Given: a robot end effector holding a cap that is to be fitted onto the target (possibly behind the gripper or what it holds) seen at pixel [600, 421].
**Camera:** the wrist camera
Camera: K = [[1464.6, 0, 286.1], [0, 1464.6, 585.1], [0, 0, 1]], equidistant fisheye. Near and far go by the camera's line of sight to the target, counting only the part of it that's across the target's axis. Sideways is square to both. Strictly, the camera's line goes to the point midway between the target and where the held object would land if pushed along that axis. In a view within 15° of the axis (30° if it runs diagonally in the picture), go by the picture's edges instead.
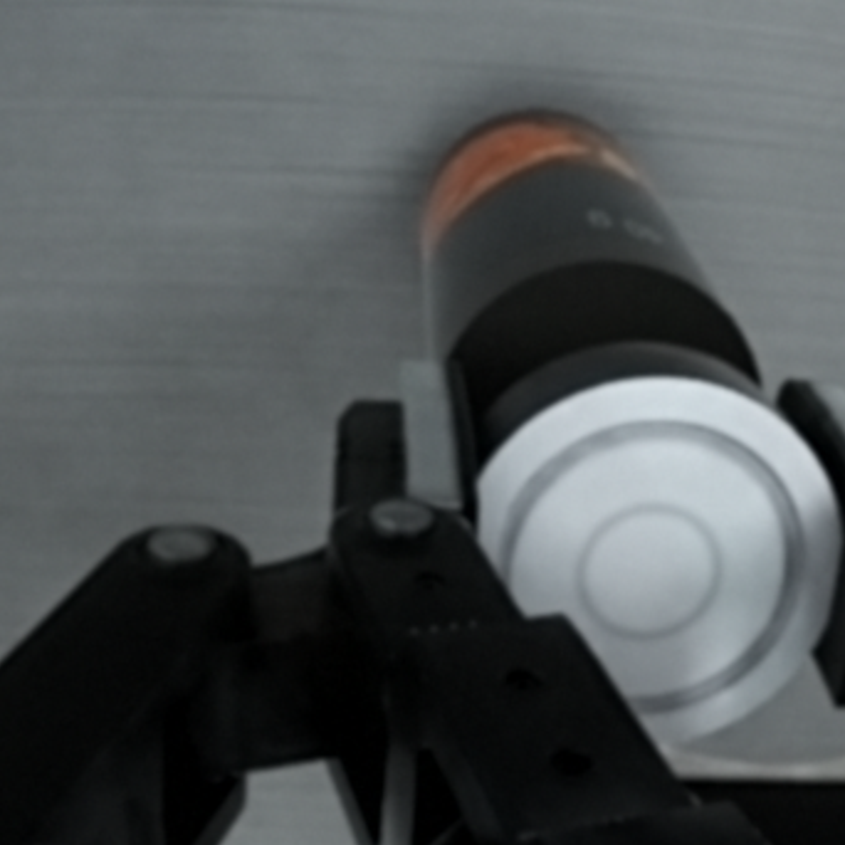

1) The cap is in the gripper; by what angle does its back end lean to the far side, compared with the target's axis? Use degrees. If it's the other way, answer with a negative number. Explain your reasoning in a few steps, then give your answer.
Leading end at (629, 524)
10 mm back along its center line: (645, 562)
If it were straight, that would be at (643, 571)
The difference has a component of 7.4 px to the near side
At about 8.42 px/mm, that's 7.4 / 8.42 = 0.9 mm
Its back end leans asin(0.9 / 10) = 5° that way, so its leading end points to the far side
Final answer: -5
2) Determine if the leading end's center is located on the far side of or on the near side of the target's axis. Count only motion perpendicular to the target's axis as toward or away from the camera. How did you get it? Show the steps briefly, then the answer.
Leading end at (629, 524), target at (600, 421)
Gap along the axis ≈ 21.3 mm
Pushed straight on, it lands at (605, 440)
Its miss has a component of 19.4 px to the far side
Scale that way ≈ 7.51 px/mm
Offset = 19.4 / 7.51 = 2.6 mm
Final answer: far side
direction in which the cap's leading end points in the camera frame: [0.05, -0.42, 0.90]
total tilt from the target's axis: 6°
